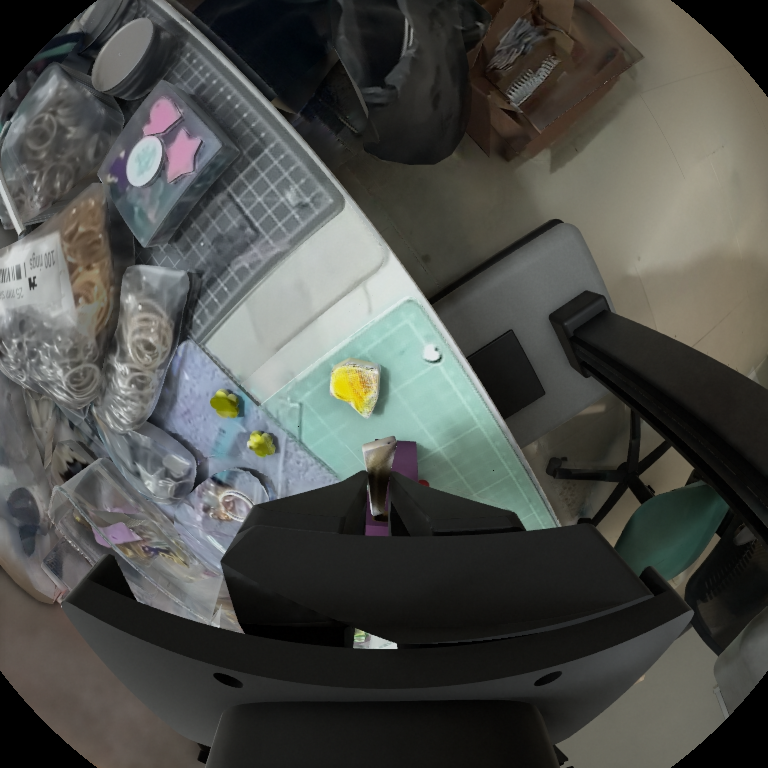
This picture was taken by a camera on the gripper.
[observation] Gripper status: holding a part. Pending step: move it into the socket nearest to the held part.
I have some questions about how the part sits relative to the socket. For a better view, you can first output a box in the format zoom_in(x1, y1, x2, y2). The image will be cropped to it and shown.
zoom_in(310, 450, 410, 550)
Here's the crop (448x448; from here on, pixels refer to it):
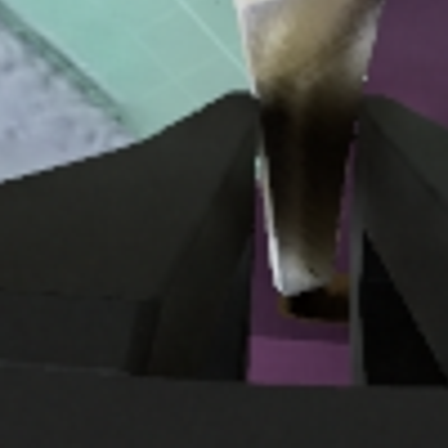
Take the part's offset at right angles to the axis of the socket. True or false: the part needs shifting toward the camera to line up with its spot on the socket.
False
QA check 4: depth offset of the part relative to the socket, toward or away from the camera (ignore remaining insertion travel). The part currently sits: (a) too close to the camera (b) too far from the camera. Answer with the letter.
a
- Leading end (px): x=301, y=277
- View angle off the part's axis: 38°
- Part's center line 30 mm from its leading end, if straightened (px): x=313, y=43
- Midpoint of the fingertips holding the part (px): x=306, y=156
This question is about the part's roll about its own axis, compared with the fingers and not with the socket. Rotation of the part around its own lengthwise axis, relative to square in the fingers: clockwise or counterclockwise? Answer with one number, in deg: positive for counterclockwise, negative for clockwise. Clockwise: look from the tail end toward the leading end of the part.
14
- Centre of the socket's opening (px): x=336, y=298
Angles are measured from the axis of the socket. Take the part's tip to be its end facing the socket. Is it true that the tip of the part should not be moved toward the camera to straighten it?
No
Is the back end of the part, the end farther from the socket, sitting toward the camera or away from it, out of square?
Toward the camera
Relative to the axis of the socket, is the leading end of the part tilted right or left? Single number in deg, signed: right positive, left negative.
0
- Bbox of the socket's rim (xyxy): [284, 273, 388, 322]
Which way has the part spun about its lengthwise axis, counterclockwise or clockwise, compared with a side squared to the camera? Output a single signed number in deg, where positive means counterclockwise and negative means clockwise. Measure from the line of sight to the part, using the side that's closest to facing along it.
15
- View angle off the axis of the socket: 44°
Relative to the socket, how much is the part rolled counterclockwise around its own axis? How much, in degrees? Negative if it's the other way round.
18
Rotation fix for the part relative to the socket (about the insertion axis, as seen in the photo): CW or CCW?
CW
